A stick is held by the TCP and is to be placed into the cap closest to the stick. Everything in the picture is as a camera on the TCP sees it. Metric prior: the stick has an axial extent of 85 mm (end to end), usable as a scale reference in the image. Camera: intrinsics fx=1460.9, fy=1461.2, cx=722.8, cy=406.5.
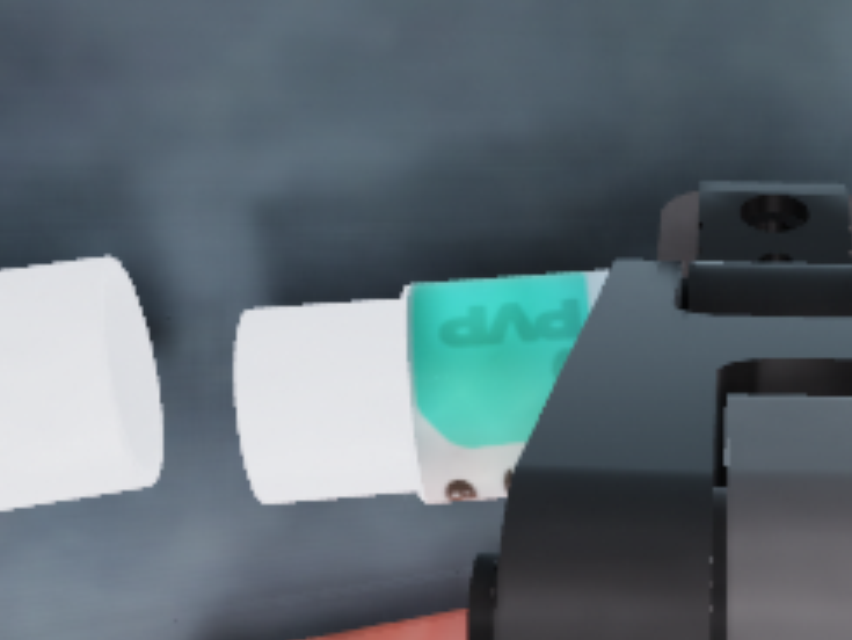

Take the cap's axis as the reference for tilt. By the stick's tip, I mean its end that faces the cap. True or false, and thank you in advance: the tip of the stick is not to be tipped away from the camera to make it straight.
True
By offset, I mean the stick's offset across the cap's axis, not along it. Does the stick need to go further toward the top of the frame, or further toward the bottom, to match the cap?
Further toward the top
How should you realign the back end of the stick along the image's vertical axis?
Tilt it up
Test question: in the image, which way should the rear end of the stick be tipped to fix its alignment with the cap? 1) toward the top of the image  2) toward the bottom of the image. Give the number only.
1
